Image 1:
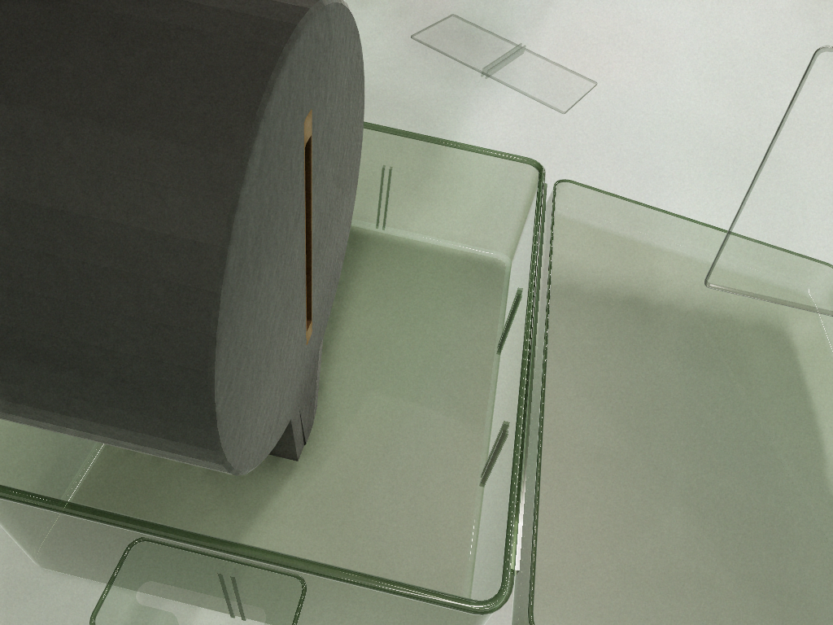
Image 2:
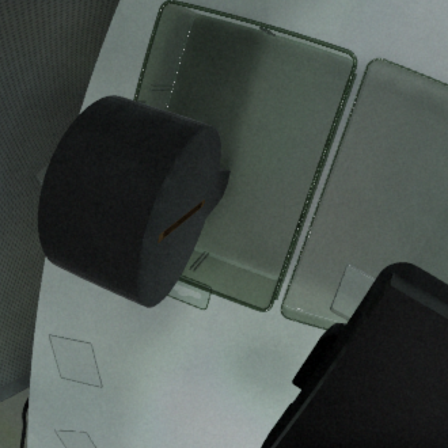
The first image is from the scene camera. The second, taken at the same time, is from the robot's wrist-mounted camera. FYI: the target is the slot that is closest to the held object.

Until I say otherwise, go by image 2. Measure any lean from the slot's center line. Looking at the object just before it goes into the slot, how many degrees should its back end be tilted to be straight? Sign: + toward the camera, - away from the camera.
-3°
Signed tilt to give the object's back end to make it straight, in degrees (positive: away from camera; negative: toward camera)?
+3°
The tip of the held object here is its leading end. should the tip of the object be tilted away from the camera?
no
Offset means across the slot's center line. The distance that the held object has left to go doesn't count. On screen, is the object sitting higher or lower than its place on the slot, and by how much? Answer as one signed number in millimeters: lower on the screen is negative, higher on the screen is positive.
-3.7 mm
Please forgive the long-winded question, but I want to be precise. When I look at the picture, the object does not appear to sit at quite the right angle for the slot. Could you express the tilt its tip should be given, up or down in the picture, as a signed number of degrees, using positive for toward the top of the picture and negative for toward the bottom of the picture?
-10°
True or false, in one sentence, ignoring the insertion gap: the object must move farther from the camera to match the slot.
True, it must move farther from the camera.
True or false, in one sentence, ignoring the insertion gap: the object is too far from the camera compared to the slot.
False, it is not too far from the camera.
